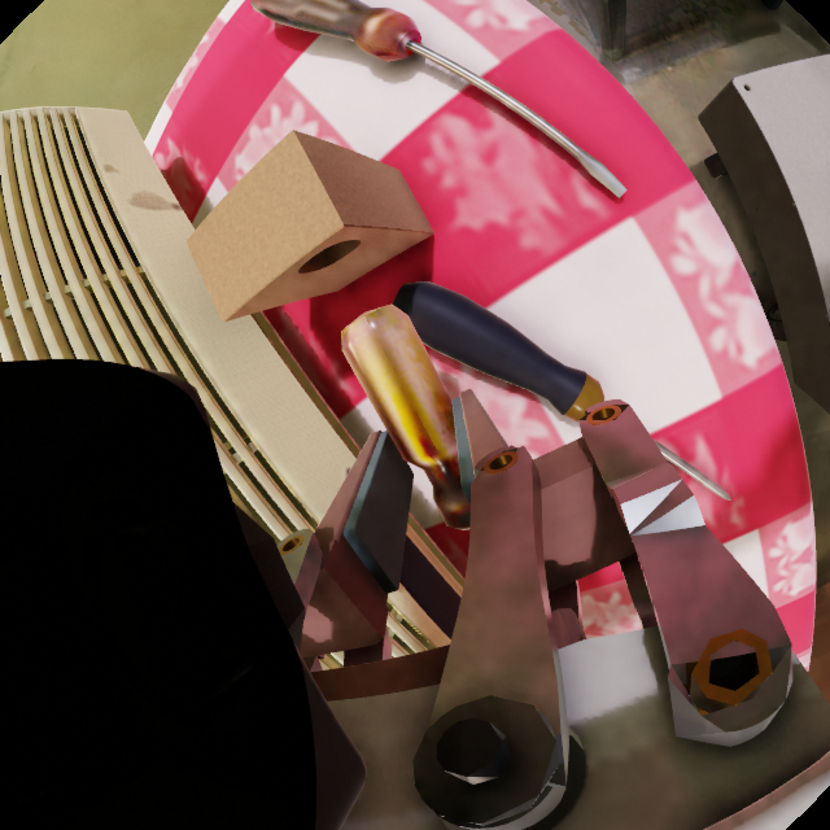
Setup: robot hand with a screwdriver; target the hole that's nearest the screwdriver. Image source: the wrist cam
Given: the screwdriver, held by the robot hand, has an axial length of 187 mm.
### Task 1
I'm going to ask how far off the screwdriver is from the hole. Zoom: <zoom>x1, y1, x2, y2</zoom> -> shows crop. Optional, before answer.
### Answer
<zoom>200, 110, 570, 480</zoom>
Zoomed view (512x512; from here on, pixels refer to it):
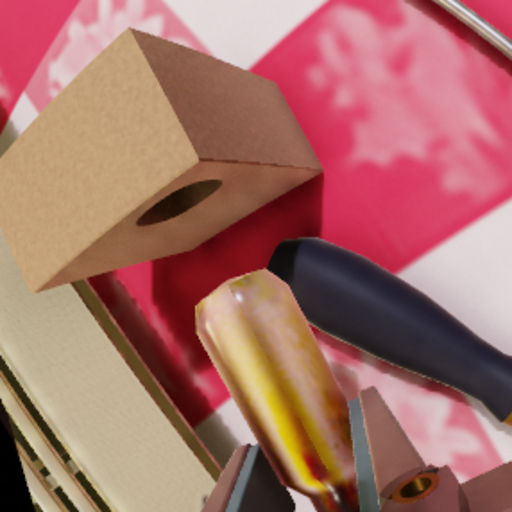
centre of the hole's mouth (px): [179, 202]
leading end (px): [226, 280]
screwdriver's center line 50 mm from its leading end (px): [324, 461]
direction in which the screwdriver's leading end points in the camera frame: [-0.47, -0.86, -0.20]
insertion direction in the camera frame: [-0.45, -0.87, -0.22]
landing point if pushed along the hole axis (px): [179, 188]
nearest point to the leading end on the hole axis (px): [222, 286]
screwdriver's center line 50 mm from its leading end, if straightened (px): [320, 462]
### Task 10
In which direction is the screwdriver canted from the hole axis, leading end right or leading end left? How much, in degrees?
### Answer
left, 1°
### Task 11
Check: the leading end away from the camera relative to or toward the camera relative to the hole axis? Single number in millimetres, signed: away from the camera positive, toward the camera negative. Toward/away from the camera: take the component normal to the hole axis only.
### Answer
-13
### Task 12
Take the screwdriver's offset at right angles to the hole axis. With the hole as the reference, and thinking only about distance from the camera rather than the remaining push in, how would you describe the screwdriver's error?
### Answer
Closer to the camera than the target
